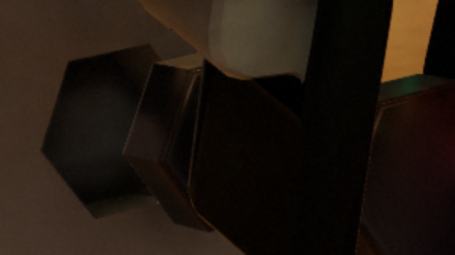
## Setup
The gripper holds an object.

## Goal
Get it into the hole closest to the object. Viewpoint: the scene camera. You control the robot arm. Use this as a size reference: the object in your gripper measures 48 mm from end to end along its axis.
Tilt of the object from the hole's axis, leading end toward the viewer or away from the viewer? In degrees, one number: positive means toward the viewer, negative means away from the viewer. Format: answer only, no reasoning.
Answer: 2.1
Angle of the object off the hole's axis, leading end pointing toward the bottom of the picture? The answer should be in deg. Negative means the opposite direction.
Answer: -4.2
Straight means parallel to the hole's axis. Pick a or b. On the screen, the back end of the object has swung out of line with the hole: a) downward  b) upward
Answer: a
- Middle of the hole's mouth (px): (122, 131)
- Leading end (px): (197, 132)
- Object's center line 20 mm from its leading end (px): (288, 151)
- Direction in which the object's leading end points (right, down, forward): [-0.49, -0.14, 0.86]
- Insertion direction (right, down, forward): [-0.47, -0.06, 0.88]
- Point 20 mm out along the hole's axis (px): (200, 136)
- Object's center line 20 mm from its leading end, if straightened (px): (284, 138)
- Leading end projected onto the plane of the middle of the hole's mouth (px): (126, 127)
